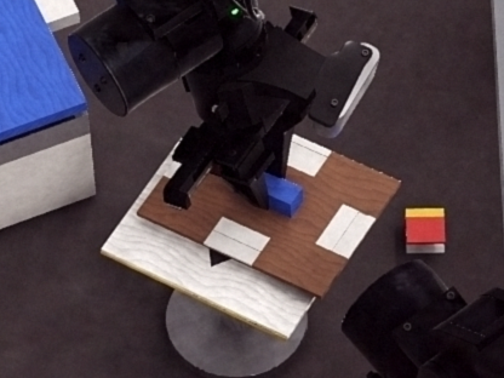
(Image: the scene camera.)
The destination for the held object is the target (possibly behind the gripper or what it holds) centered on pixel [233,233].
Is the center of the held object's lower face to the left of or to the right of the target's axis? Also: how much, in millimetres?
23.5 mm right

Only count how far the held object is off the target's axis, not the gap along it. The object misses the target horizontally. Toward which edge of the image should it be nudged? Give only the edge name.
left

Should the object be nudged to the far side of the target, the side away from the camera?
No

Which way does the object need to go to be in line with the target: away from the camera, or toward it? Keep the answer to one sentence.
It needs to go toward the camera.

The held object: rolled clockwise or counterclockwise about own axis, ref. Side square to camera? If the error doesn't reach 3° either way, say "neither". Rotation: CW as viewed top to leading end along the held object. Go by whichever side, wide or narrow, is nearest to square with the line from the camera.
Clockwise

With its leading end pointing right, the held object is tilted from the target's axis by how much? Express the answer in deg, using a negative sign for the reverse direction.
1
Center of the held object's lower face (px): (268, 200)
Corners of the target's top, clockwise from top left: (182, 135), (367, 218), (287, 337), (100, 249)
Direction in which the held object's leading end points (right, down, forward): [0.09, 0.61, 0.79]
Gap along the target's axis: 4.2 mm
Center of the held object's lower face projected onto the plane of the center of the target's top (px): (268, 203)
